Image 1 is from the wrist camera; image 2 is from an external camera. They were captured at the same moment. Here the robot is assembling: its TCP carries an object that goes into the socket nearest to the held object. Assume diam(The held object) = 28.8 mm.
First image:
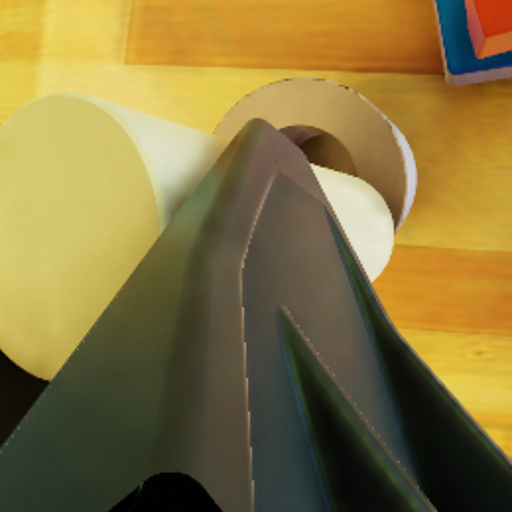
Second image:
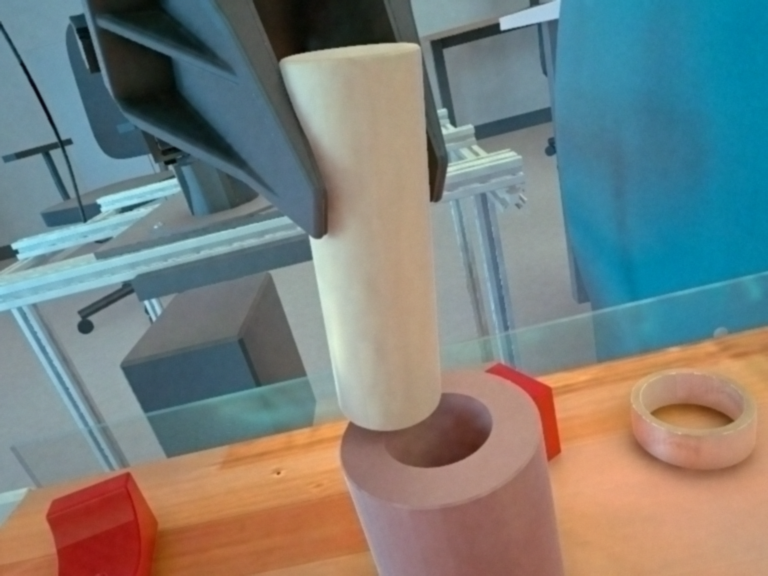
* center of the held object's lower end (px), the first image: [334, 235]
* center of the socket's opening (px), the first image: [298, 184]
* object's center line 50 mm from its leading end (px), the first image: [234, 239]
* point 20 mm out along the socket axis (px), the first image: [276, 187]
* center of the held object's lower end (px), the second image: [389, 396]
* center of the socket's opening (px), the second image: [436, 427]
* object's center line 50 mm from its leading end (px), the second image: [370, 230]
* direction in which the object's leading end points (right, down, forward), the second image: [0.10, 0.88, 0.47]
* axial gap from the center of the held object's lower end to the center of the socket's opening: 5 mm
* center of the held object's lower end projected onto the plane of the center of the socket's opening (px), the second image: [394, 411]
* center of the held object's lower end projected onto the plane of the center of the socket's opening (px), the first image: [338, 232]
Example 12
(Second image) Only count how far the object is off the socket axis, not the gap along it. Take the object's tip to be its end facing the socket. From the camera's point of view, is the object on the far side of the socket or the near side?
The far side
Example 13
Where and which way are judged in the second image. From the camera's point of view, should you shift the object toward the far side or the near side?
The near side
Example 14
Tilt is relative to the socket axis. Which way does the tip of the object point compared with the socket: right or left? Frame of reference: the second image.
Left
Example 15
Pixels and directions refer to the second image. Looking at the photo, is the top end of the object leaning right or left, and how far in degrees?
Right, 8°
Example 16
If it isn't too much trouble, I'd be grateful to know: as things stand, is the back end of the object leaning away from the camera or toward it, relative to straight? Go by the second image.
Toward
